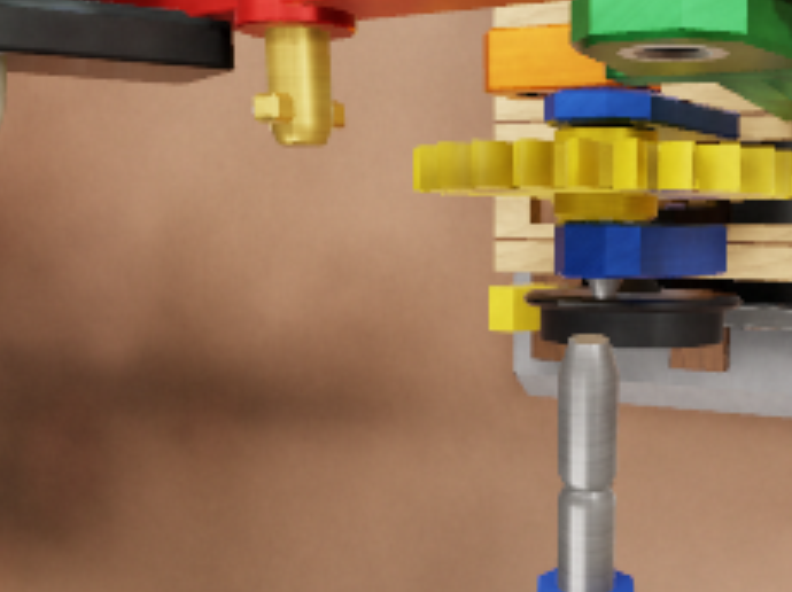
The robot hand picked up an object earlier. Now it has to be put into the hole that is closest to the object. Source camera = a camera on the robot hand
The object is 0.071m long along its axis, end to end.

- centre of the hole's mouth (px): (672, 52)
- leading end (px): (589, 339)
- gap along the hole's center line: 3.11 cm
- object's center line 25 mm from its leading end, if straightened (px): (587, 552)
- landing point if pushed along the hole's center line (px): (591, 51)

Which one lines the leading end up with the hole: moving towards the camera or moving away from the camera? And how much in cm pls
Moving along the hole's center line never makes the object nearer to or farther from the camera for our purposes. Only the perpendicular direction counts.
Unclear from this view: somewhere between 0.40 cm towards and 0.70 cm away. A closer look or another angle would help.

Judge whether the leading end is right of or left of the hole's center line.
left

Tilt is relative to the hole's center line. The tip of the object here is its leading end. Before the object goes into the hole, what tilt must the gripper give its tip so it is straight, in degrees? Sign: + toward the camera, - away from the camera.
-11°

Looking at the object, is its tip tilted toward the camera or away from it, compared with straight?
toward

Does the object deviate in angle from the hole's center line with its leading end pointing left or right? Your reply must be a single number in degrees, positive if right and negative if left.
1
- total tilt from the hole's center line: 11°
